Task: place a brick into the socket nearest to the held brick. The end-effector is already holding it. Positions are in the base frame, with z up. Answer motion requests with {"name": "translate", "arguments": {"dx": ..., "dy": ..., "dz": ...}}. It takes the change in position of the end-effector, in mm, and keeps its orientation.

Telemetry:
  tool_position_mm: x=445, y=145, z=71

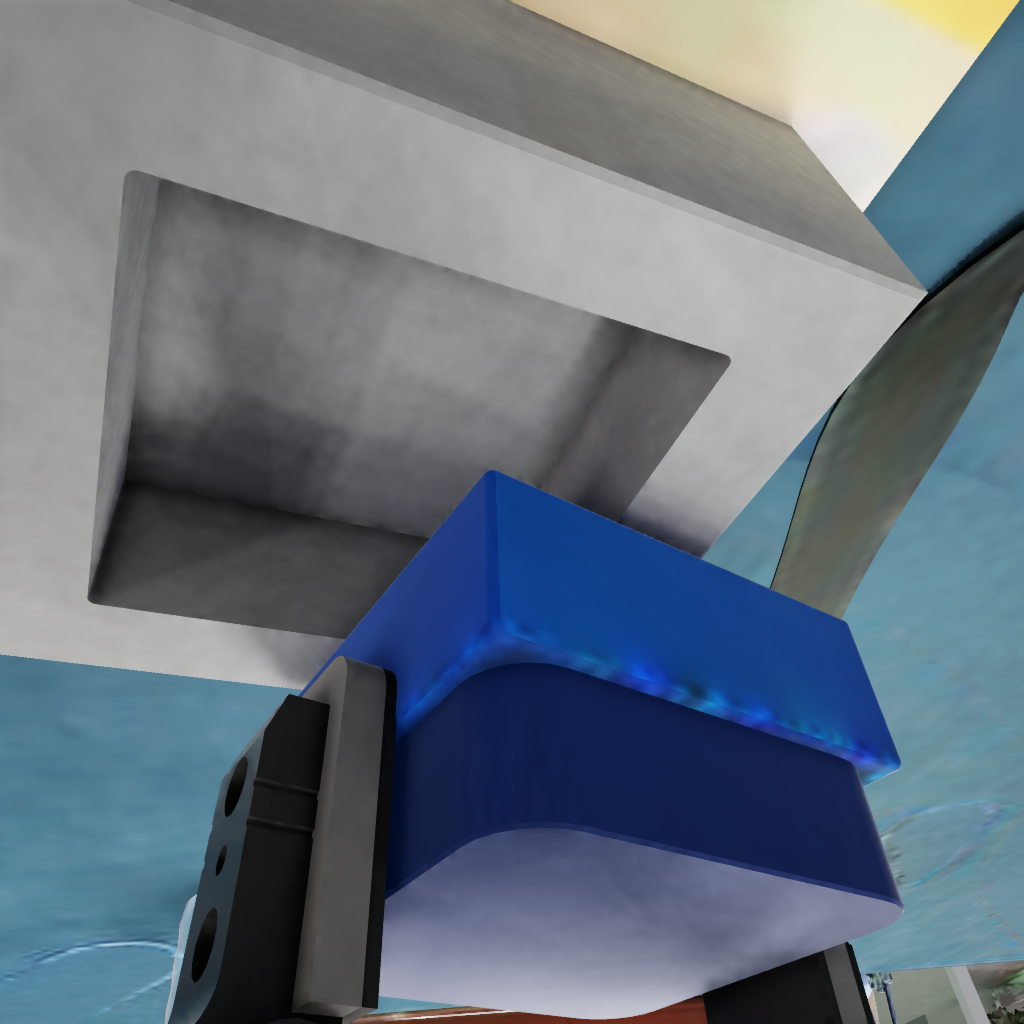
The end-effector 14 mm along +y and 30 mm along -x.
{"name": "translate", "arguments": {"dx": -30, "dy": 14, "dz": 0}}
